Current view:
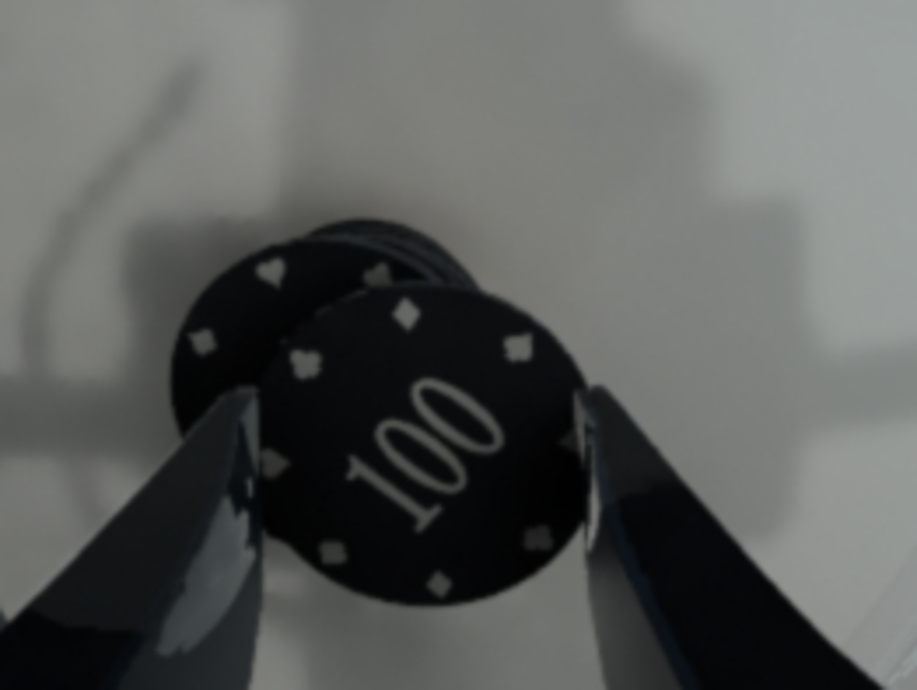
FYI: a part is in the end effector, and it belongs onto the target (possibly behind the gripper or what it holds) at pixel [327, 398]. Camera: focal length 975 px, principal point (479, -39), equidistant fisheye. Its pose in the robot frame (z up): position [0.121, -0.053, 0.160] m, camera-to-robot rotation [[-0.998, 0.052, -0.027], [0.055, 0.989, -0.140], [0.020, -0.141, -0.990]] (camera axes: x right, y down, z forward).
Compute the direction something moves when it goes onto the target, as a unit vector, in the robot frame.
[0.00, 0.00, -1.00]
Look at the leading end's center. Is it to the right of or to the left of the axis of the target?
Right
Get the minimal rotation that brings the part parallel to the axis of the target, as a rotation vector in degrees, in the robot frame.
[-1, -1, 0]
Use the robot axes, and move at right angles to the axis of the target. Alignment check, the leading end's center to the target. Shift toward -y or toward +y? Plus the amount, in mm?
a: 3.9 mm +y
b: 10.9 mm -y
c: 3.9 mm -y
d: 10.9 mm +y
c
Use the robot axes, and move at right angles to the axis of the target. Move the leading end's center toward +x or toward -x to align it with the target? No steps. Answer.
+x
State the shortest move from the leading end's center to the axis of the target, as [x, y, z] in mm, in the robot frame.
[11.4, -3.9, 0.0]
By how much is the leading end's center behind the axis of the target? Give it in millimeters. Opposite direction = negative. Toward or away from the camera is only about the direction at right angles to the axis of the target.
0.2
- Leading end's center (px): (424, 447)
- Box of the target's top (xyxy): [169, 240, 491, 541]
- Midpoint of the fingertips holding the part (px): (424, 433)
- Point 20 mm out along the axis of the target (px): (300, 456)
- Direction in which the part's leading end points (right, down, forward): [-0.01, 0.15, 0.99]
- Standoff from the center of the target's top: 7.3 mm
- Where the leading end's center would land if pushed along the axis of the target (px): (426, 425)
